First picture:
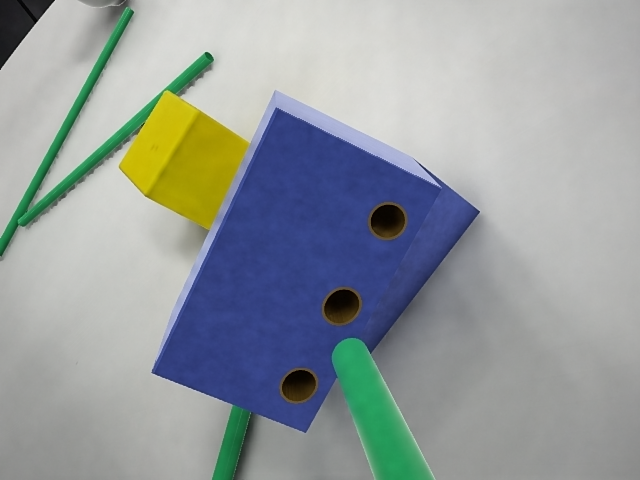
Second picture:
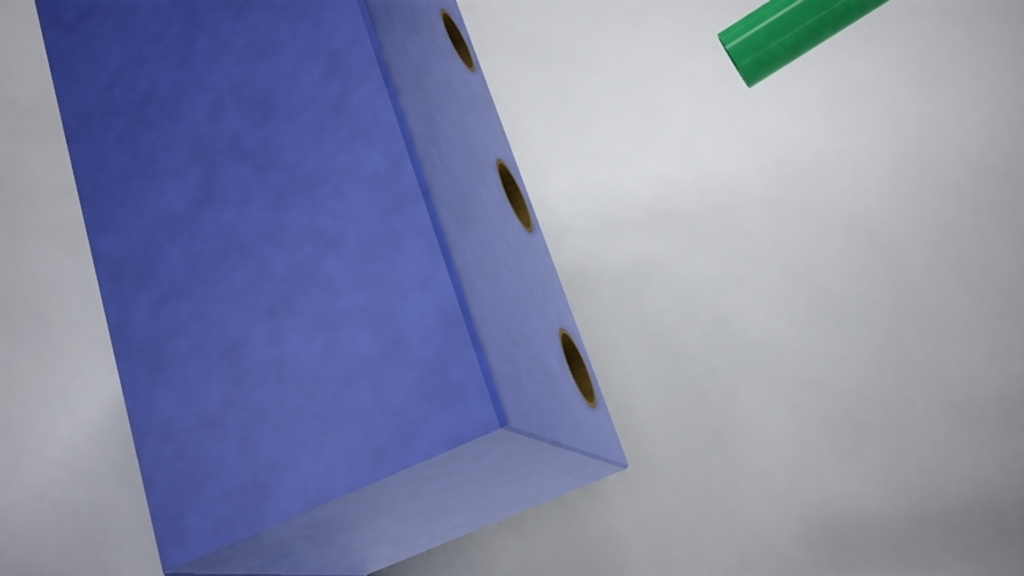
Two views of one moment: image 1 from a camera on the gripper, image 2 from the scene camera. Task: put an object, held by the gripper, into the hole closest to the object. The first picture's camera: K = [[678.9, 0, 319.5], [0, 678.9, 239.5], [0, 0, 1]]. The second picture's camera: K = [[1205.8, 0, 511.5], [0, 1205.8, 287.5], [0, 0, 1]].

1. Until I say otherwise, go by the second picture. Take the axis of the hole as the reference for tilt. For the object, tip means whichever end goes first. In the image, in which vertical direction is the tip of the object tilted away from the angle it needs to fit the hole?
Down

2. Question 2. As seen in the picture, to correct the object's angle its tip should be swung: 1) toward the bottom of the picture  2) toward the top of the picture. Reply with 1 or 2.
2

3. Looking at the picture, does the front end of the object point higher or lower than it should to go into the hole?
lower

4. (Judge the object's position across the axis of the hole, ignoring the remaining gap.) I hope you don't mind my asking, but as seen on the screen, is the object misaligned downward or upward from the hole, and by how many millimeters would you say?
Upward, 3.5 mm

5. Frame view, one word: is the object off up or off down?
up

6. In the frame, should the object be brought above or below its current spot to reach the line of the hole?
Below

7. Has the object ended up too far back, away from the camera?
No

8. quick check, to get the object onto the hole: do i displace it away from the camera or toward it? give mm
away from the camera, 1.7 mm

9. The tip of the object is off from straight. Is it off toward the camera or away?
toward

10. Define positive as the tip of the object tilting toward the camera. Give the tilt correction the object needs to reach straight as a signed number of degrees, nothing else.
-2

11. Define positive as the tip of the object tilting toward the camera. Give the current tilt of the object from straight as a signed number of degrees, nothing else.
2
